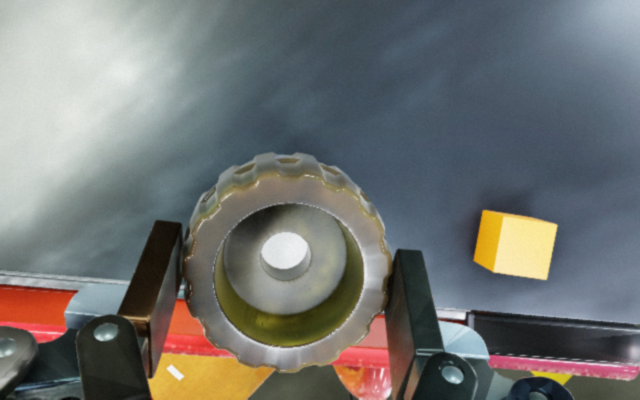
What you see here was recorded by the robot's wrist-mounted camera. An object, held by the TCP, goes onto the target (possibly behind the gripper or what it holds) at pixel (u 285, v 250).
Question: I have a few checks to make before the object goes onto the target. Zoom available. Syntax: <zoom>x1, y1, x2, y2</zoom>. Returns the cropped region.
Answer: <zoom>170, 90, 440, 360</zoom>
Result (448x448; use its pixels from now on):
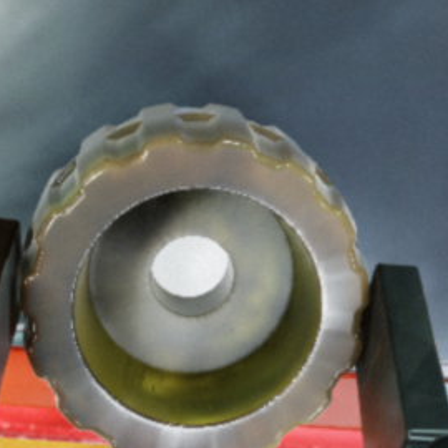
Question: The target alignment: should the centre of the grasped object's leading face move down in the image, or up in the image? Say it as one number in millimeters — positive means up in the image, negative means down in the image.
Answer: -2
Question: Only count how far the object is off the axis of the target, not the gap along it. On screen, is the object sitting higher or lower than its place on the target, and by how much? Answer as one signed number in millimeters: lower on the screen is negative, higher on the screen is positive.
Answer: +2 mm
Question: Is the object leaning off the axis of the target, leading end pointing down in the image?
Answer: No
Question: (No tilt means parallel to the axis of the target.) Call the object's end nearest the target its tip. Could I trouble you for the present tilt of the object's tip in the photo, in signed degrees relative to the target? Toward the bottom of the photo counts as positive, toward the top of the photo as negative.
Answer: -4°
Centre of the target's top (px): (191, 266)
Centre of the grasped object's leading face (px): (188, 258)
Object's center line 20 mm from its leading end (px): (194, 288)
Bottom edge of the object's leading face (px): (189, 405)
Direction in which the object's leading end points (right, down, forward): [-0.11, -0.19, 0.97]
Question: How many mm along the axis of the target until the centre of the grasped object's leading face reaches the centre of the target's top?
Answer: Hard to tell when looking along the axis: probably 0 to 7 mm. A look from the side would settle it.
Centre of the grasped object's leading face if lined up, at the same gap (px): (191, 269)
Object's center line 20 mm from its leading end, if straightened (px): (194, 280)
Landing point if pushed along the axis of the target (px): (187, 255)
